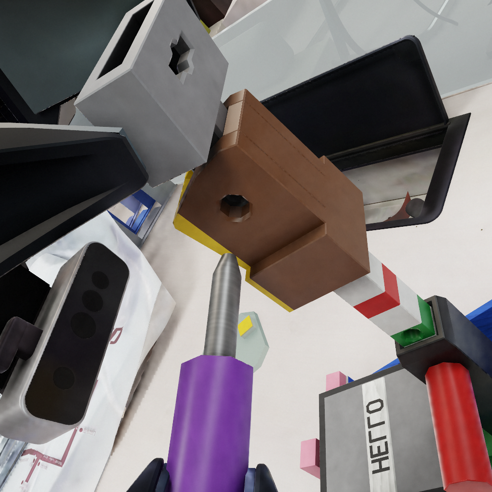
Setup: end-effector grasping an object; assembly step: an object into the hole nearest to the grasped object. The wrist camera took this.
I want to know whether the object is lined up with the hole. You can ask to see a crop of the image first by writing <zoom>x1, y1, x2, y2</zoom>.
<zoom>110, 160, 350, 400</zoom>
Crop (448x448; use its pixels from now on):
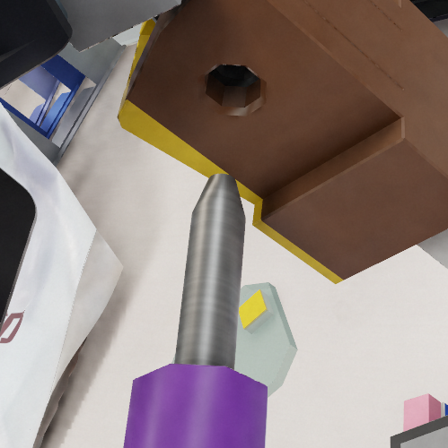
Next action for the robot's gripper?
Tilt the object's rear end 2° left and 6° to the near side, pivoting on its leading end. Shift the object 9 mm to the near side. Then slide it straight in.
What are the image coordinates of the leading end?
[222, 180]
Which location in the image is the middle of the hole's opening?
[232, 90]
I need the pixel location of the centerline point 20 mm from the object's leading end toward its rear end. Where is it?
[209, 314]
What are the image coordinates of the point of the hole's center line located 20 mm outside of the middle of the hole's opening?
[215, 204]
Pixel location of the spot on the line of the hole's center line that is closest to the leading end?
[225, 133]
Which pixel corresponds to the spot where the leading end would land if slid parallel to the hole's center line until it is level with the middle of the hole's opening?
[228, 137]
